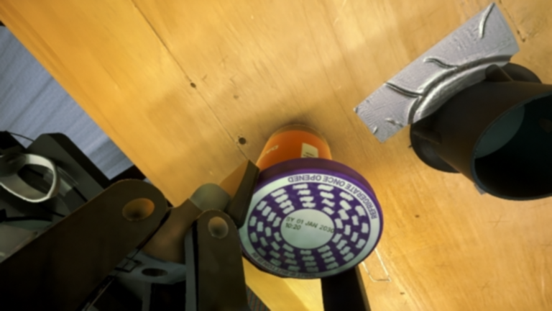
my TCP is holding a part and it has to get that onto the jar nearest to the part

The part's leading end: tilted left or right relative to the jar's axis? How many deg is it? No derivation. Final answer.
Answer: 7° left
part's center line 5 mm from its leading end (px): (306, 226)
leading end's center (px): (305, 218)
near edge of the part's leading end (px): (314, 156)
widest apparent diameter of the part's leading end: 141 px
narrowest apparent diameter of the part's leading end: 108 px
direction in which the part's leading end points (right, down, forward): [0.04, -0.44, 0.90]
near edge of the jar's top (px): (287, 203)

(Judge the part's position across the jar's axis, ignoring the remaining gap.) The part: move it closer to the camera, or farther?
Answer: Farther

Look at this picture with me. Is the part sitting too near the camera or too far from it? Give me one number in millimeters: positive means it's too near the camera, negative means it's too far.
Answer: +29.9 mm
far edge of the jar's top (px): (281, 278)
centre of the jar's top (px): (284, 245)
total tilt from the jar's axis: 7°
